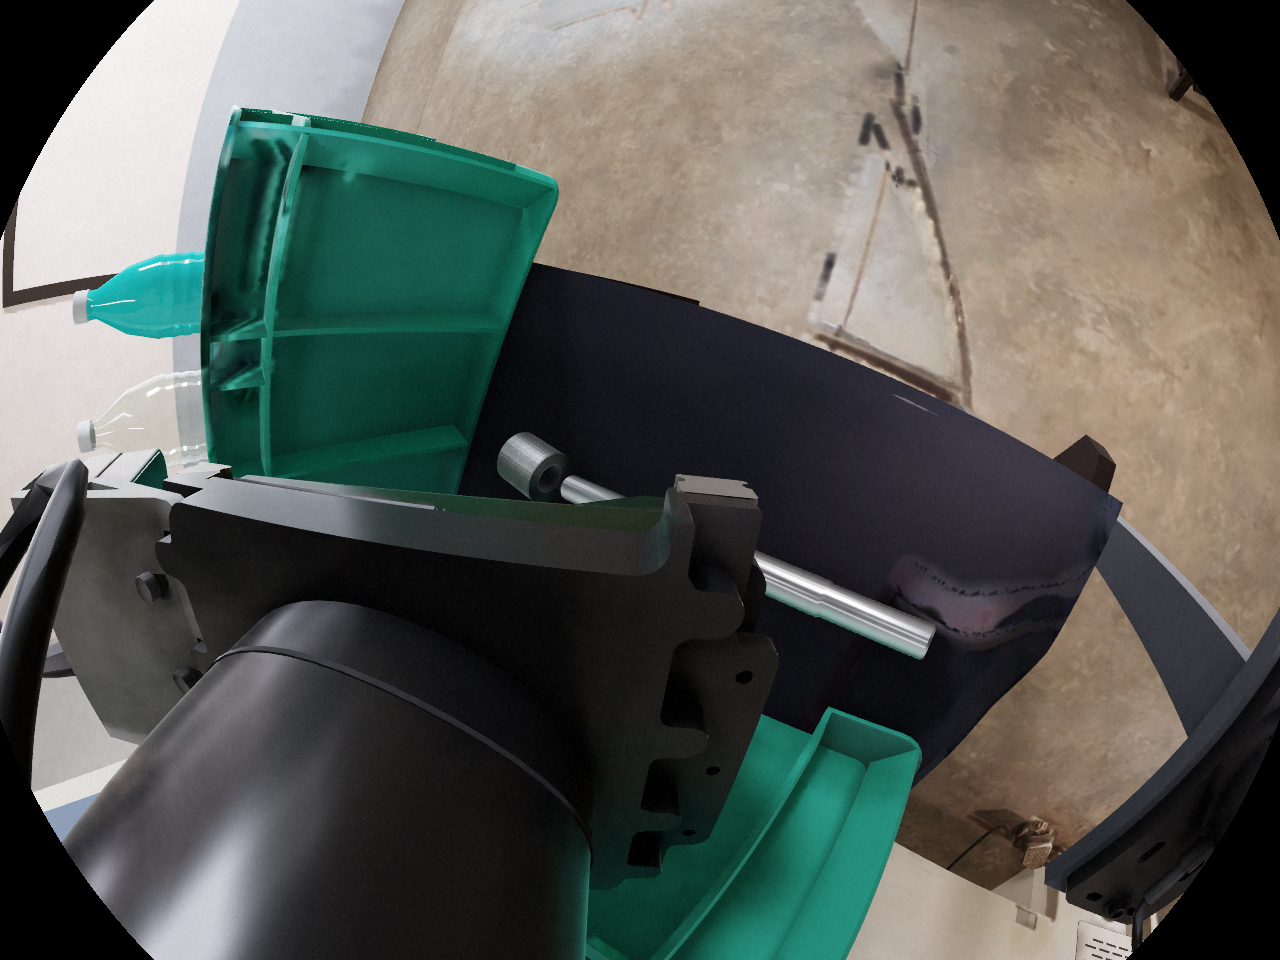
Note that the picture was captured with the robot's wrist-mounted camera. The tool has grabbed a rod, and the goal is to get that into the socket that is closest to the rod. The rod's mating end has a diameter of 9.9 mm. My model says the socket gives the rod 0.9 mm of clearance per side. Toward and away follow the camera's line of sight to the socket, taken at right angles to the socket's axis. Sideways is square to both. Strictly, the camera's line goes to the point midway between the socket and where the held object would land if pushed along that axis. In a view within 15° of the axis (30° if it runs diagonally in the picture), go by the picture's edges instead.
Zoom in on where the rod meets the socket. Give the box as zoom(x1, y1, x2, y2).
zoom(510, 440, 610, 540)
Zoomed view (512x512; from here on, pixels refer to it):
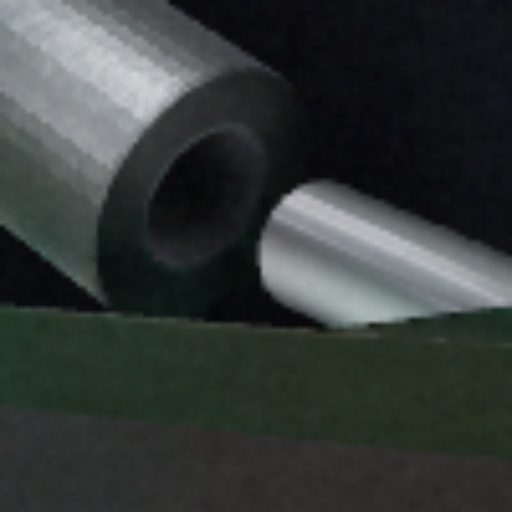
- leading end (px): (303, 240)
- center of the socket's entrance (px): (205, 199)
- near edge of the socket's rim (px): (165, 171)
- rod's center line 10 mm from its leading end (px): (389, 279)
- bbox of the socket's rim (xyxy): [146, 129, 263, 268]
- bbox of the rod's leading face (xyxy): [251, 176, 354, 303]
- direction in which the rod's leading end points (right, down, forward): [-0.72, -0.27, 0.63]
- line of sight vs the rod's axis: 43°
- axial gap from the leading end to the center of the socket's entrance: 6.8 mm
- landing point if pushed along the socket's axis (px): (244, 199)
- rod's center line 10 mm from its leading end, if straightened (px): (395, 303)
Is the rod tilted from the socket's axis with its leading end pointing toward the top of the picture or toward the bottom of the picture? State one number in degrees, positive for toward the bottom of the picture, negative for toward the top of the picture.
7
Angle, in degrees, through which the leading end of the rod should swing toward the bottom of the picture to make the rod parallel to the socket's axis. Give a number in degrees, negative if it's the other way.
-7
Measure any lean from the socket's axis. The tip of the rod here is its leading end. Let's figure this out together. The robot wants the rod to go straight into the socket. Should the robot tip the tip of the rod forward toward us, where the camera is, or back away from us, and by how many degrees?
Forward toward us, 12 degrees.
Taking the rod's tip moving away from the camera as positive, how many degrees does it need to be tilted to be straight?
-12°
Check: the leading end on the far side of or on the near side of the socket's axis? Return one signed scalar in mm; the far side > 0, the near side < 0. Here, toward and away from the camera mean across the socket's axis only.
4.0
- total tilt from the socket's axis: 14°
